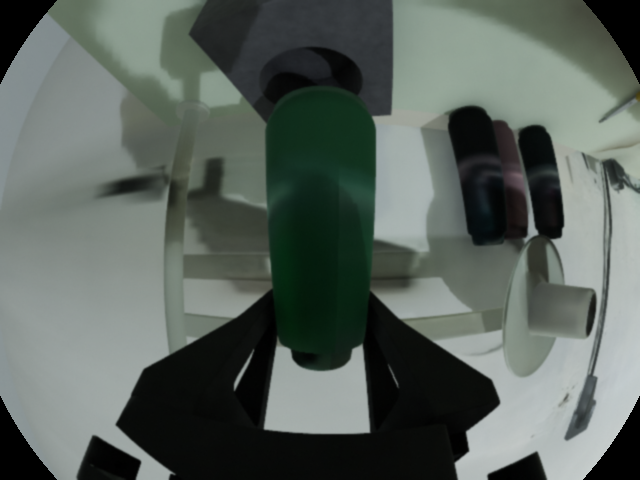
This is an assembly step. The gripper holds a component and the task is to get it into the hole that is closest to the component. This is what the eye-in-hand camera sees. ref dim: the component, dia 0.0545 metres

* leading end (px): (320, 115)
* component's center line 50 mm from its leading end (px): (321, 208)
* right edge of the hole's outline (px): (362, 86)
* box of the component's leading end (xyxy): [273, 85, 367, 137]
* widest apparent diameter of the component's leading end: 95 px
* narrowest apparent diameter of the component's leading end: 52 px
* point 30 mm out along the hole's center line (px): (310, 129)
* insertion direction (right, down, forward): [-0.01, -0.99, 0.10]
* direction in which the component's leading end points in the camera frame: [0.00, -1.00, 0.09]
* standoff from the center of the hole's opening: 19.5 mm
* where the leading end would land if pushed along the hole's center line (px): (320, 88)
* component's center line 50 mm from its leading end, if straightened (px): (321, 208)
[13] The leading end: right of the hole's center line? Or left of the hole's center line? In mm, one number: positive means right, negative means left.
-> 5.2
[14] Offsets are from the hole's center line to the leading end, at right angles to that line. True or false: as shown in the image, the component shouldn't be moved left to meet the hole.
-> False
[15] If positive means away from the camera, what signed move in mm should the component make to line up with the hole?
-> -3.2 mm
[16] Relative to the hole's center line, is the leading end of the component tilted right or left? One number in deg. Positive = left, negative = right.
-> 0
